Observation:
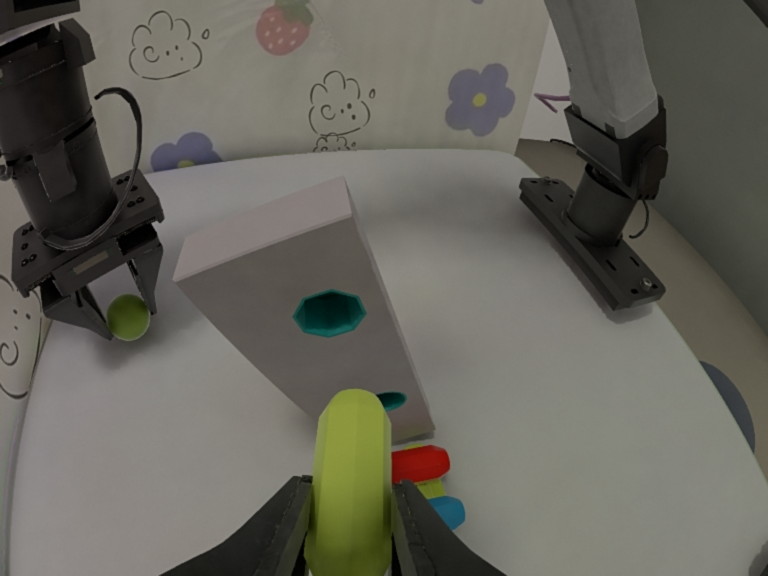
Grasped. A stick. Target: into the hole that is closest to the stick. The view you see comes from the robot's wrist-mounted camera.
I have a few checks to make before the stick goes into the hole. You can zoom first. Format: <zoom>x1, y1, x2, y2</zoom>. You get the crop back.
<zoom>110, 126, 560, 576</zoom>
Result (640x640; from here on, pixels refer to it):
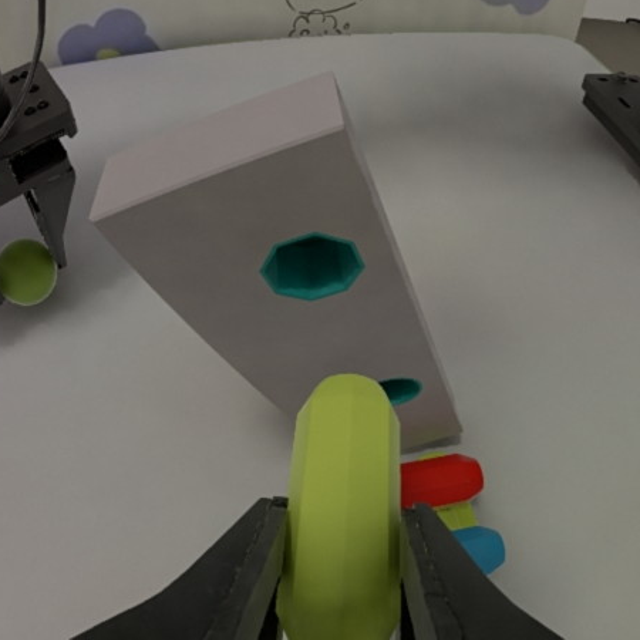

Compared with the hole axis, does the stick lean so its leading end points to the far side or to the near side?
Far side

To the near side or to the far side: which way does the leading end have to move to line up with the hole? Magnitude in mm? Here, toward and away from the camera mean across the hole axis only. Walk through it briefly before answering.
Leading end at (350, 390), hole at (312, 269)
Gap along the axis ≈ 24.2 mm
Pushed straight in, it lands at (335, 296)
Its miss has a component of 29.7 px to the far side
Scale that way ≈ 2.8 px/mm
Offset = 29.7 / 2.8 = 10.6 mm
Answer: Near side, 10.6 mm

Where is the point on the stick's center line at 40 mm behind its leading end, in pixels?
(339, 586)
